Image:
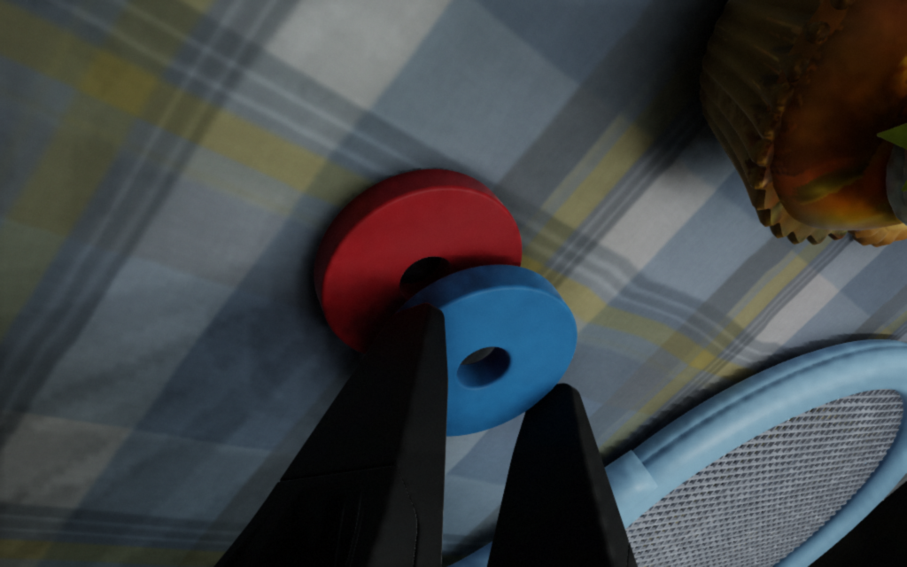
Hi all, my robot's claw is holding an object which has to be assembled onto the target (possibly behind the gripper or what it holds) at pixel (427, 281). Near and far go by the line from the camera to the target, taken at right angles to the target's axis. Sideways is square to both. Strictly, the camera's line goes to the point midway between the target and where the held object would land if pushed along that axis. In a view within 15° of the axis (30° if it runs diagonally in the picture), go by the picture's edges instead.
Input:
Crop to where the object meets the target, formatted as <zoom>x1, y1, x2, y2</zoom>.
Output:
<zoom>160, 130, 580, 550</zoom>
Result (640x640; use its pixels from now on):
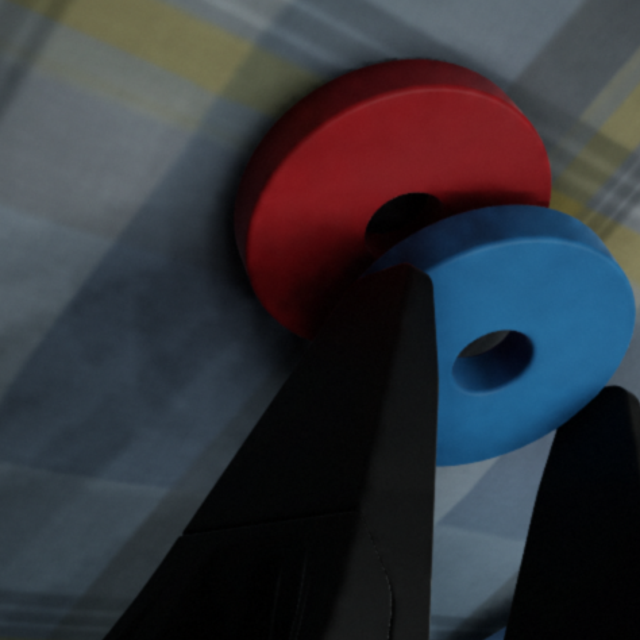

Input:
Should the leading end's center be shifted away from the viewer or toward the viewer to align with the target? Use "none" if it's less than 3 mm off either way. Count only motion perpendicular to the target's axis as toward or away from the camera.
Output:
toward

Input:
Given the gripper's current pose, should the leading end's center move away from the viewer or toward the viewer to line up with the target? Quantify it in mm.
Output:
18 mm toward

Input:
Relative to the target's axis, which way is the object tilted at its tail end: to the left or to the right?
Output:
left

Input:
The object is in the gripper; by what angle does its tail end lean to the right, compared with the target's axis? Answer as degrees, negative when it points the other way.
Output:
-3
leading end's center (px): [474, 325]
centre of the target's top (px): [407, 230]
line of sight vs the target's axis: 43°
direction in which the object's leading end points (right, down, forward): [-0.32, -0.61, 0.73]

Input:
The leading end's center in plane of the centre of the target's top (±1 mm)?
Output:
no
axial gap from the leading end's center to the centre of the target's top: 5 mm
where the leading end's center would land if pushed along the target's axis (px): [461, 303]
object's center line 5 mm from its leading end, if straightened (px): [488, 348]
